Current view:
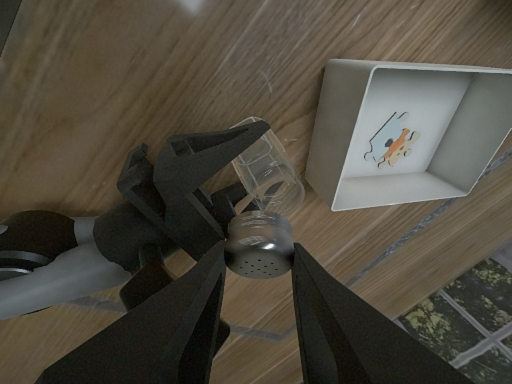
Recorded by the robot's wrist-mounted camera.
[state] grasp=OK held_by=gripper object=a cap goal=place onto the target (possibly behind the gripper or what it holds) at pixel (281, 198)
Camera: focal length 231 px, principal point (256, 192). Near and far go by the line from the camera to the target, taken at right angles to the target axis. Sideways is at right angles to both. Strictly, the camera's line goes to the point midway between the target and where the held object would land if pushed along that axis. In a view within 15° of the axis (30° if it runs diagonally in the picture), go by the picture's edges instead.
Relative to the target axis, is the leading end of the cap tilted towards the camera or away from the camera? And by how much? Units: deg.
Towards, 7 degrees

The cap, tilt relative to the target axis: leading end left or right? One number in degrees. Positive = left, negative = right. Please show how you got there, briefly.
Leading end at (260, 230)
20 mm back along its center line: (258, 266)
If it were straight, that would be at (271, 260)
The difference has a component of 14.4 px left
At about 2.19 px/mm, that's 14.4 / 2.19 = 6.6 mm
Its tail end leans asin(6.6 / 20) = 19° that way, so its leading end points right
=> -19

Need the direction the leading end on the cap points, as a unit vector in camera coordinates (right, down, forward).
[0.04, -0.73, 0.69]

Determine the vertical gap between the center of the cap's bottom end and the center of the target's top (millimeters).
22.2 mm

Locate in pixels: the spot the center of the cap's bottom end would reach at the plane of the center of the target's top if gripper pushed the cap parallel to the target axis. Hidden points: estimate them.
(250, 205)
